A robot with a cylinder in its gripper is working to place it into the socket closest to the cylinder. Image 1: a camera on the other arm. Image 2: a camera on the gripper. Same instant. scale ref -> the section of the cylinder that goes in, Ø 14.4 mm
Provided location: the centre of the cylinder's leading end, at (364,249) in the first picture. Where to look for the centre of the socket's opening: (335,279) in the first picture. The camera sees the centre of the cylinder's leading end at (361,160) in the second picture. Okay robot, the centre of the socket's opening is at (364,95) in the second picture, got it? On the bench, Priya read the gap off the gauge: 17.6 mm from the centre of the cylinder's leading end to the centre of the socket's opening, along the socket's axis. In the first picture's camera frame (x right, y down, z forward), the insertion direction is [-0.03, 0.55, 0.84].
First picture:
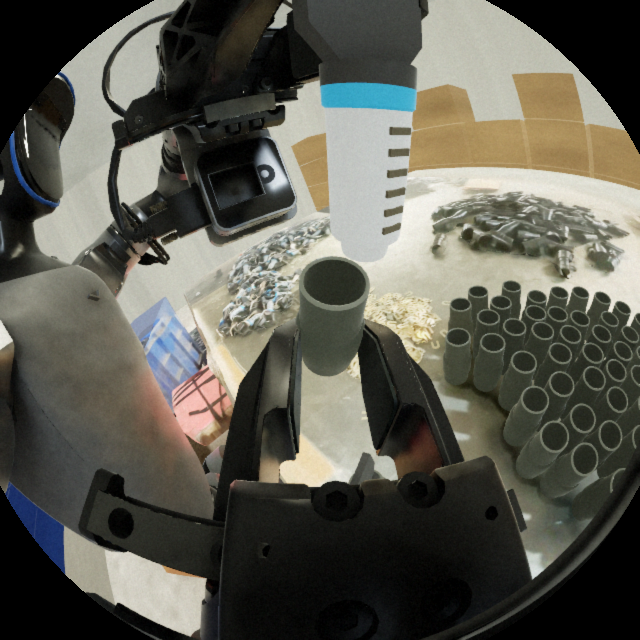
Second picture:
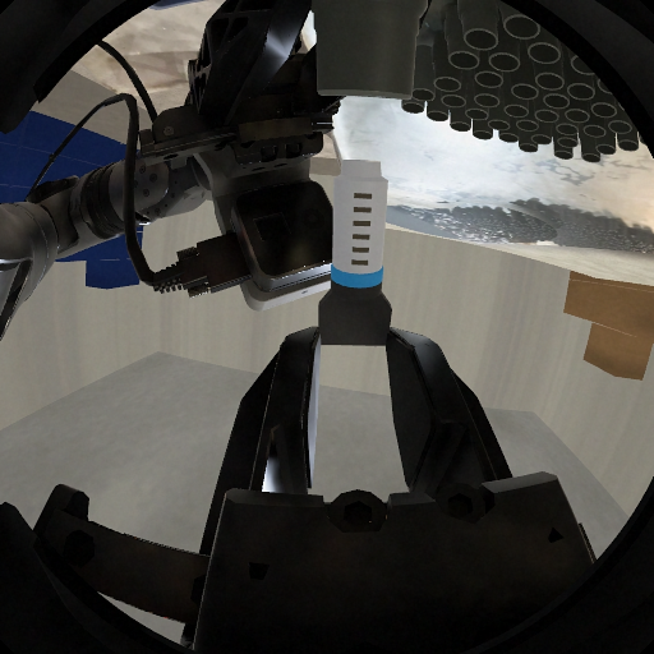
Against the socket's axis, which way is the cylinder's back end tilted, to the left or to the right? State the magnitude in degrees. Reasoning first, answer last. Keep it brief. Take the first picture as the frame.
Leading end at (364,249)
30 mm back along its center line: (368,107)
If it were straight, that would be at (389,111)
The difference has a component of 20.3 px to the left
At about 6.27 px/mm, that's 20.3 / 6.27 = 3.2 mm
Its back end leans asin(3.2 / 30) = 6° that way, so its leading end points to the right
=> left, 6°
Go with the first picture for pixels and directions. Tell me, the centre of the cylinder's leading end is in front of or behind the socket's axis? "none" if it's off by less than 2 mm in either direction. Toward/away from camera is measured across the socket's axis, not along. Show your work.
The first picture: leading end at (364,249), socket at (335,279)
The second picture: leading end at (361,160), socket at (364,95)
Let g be the gap along the axis, d the offset away from the first picture's camera, and s the offset to the right in the first picture
s ≈ 6.0 mm
In the first picture it looks 7.5 mm out along the axis: 0.68 g + 0.73 d - 0.05 s = 7.5
In the second picture it looks 17.7 mm out along the axis: 1.0 g - 0.01 d + 0.01 s = 17.7
Solving: g = 17.6 mm, d = -5.7 mm
=> in front
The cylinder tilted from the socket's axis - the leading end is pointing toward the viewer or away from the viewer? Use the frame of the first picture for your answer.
toward
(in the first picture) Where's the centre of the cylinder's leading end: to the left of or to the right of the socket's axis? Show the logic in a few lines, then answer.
Leading end at (364,249), socket at (335,279)
Gap along the axis ≈ 17.6 mm
Pushed straight in, it lands at (353,297)
Its miss has a component of 21.5 px to the right
Scale that way ≈ 3.55 px/mm
Offset = 21.5 / 3.55 = 6.1 mm
=> right
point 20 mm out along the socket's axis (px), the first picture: (341,221)
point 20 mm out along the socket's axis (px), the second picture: (361,176)
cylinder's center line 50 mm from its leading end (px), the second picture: (354,321)
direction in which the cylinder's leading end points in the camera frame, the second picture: [0.00, -0.84, -0.55]
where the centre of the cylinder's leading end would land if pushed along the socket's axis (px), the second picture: (363,96)
